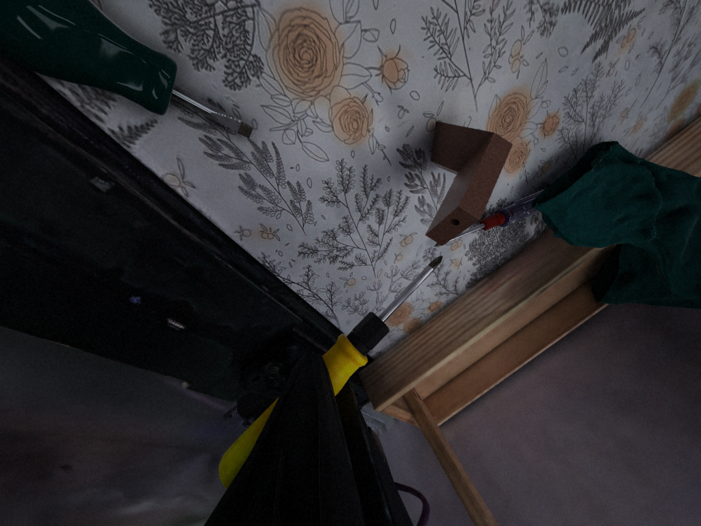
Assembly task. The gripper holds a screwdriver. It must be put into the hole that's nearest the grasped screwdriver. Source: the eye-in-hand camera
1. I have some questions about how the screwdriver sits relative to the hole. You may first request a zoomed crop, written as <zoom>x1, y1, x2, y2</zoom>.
<zoom>390, 190, 500, 300</zoom>
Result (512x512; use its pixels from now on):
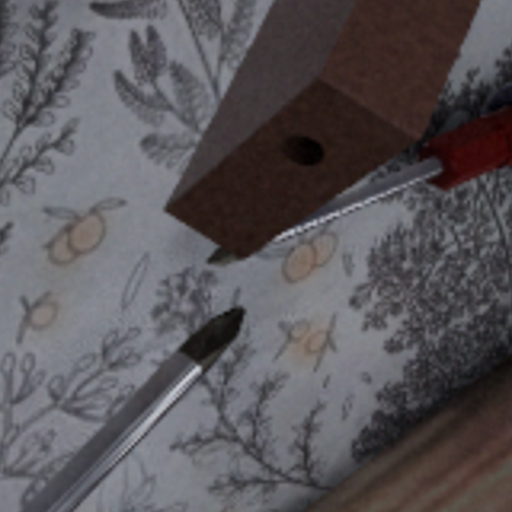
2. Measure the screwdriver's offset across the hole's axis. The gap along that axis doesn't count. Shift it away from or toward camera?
Toward
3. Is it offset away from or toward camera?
Away
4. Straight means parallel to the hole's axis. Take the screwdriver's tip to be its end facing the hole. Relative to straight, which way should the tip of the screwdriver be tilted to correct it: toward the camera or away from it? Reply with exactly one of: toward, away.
away
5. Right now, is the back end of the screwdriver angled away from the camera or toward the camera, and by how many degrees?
Away from the camera, 9.6 degrees
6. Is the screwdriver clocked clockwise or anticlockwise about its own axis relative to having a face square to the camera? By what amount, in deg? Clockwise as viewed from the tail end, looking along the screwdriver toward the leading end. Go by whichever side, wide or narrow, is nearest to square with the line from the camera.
Can't tell exactly from this view: somewhere between 17.0 deg clockwise and 16.0 deg anticlockwise. A closer look or another angle would help.
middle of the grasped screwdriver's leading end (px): [241, 308]
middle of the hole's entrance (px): [302, 150]
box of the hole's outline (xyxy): [280, 135, 324, 165]
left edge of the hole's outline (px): [281, 142]
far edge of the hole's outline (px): [296, 163]
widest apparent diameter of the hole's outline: 45 px
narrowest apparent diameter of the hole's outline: 28 px
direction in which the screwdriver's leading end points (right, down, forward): [0.71, -0.70, 0.11]
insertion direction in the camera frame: [0.50, -0.79, 0.36]
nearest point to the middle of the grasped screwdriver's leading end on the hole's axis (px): [233, 293]
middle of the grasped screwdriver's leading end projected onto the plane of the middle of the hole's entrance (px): [309, 166]
